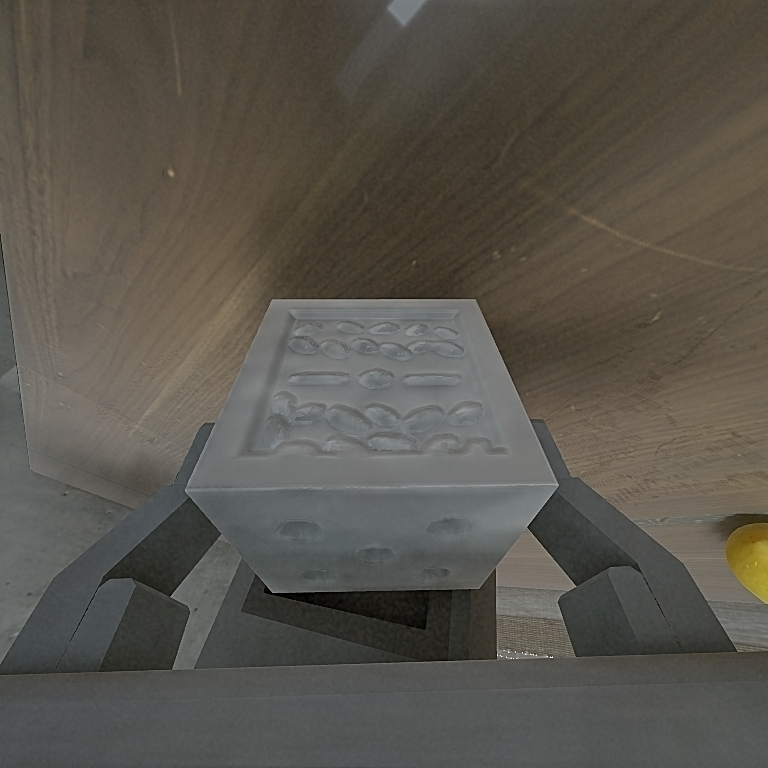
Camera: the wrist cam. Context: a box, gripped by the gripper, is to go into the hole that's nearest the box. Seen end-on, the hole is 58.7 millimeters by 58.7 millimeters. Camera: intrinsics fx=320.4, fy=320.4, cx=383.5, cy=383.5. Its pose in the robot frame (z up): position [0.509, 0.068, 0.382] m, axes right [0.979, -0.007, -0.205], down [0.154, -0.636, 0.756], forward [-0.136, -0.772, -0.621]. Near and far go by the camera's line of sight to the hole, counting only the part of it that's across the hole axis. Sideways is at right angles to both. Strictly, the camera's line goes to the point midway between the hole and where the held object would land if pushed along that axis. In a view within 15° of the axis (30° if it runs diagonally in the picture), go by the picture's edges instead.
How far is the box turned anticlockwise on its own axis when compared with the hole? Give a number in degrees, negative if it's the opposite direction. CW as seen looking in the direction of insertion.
14
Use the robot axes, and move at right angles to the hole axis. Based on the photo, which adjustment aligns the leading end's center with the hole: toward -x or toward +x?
-x
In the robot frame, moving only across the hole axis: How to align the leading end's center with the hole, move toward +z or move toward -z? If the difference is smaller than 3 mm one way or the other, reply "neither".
neither
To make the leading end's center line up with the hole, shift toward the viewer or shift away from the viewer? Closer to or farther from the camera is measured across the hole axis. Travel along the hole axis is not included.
away
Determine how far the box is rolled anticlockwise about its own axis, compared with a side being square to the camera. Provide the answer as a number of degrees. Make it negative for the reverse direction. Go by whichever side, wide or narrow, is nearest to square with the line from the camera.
-1
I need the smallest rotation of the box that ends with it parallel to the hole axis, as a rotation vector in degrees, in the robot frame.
[6, 3, 22]
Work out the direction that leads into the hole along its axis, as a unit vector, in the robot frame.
[0.39, -0.92, 0.00]
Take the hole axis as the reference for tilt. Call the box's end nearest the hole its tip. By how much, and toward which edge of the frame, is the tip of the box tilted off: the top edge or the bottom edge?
18° toward the bottom edge
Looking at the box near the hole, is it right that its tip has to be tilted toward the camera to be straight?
Yes
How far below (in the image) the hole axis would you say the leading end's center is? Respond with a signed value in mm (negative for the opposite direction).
-8.4
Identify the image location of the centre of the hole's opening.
(358, 512)
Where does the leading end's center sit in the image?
(376, 493)
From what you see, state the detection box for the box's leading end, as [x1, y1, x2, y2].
[271, 426, 479, 593]
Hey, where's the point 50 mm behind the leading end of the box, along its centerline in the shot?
(374, 376)
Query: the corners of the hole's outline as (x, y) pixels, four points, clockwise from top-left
(318, 443), (444, 439), (425, 630), (262, 592)
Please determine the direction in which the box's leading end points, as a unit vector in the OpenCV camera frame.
[-0.01, 0.72, 0.69]
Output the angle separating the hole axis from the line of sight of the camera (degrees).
35°
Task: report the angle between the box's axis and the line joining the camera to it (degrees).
27°
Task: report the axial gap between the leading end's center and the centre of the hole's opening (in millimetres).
15.4 mm
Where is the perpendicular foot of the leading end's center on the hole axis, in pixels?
(337, 494)
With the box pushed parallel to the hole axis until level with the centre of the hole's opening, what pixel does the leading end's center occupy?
(394, 512)
